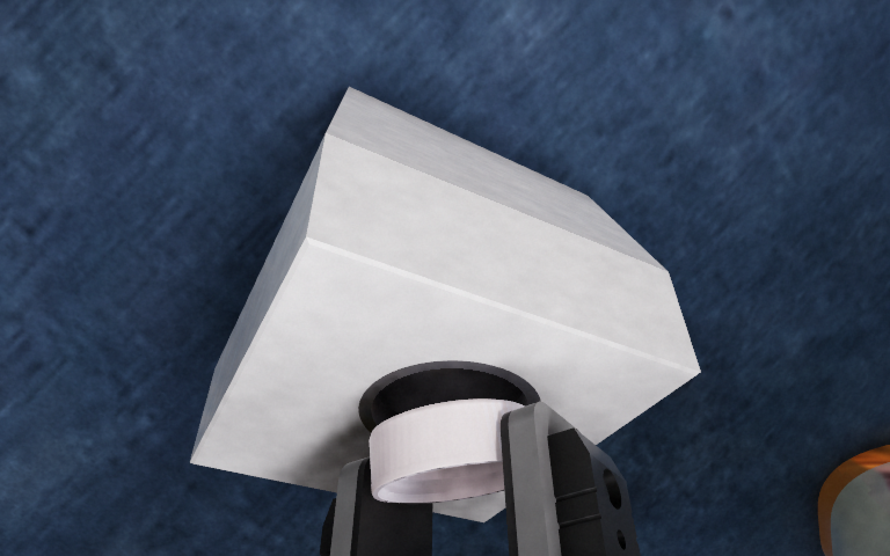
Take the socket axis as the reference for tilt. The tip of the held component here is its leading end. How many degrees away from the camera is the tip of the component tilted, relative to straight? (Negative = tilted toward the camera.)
-13°

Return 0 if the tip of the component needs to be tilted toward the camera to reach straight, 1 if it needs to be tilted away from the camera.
1

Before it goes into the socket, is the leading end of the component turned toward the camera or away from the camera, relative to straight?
toward

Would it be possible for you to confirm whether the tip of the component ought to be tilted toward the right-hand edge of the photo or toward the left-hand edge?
It ought to be tilted toward the right-hand edge.

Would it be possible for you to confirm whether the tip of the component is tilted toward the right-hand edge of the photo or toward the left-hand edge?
It is tilted toward the left-hand edge.

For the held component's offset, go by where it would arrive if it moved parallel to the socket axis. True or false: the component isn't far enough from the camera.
True
